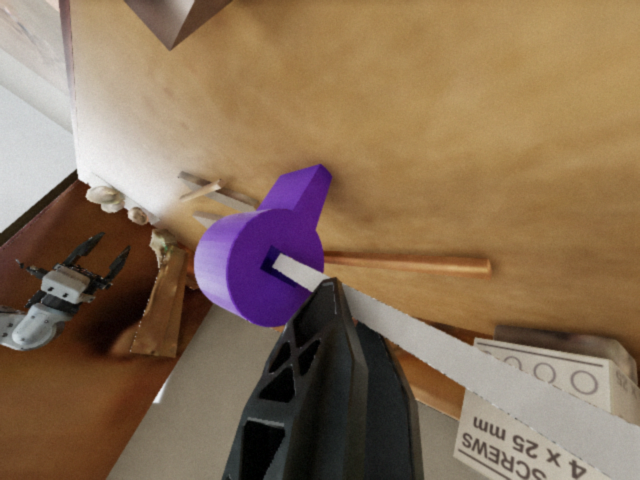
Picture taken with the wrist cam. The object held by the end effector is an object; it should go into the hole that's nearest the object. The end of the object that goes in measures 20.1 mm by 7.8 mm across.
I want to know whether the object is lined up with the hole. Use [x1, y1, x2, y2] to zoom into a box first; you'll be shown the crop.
[170, 150, 430, 410]
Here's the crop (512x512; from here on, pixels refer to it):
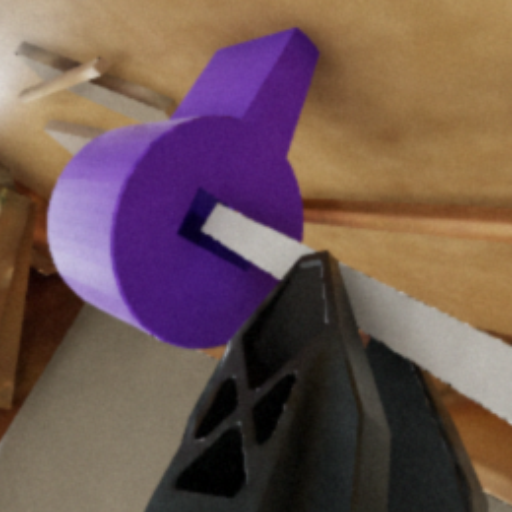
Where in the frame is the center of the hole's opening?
(224, 231)
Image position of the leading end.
(237, 233)
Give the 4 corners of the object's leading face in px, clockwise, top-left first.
(216, 202), (271, 236), (256, 262), (199, 229)
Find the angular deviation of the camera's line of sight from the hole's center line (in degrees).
37.0 degrees
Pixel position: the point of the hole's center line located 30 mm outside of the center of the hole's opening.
(306, 244)
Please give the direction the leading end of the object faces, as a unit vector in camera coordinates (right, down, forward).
[-0.58, -0.18, 0.79]
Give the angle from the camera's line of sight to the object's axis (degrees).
33.9 degrees
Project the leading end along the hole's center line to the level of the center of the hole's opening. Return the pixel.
(225, 231)
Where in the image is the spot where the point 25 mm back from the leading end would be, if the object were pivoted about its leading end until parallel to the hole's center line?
(307, 245)
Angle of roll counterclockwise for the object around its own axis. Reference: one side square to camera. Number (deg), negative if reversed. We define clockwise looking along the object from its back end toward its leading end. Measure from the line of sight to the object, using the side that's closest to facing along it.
-1.8
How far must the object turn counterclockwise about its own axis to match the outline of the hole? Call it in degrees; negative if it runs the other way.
0.5
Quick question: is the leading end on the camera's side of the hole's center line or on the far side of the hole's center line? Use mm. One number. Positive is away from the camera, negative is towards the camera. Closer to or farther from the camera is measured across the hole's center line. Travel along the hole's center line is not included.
0
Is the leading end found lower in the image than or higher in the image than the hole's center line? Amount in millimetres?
0 mm
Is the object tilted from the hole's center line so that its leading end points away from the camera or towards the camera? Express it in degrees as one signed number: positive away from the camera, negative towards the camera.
6.2
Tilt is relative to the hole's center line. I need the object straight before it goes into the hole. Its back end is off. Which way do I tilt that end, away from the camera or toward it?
Away from the camera.
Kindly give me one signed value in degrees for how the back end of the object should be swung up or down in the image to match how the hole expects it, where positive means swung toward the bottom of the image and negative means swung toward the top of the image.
-10.7°
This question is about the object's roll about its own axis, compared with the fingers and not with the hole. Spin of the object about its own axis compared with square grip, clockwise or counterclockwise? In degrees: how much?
counterclockwise, 6.7 degrees
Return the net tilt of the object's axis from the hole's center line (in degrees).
12.4 degrees
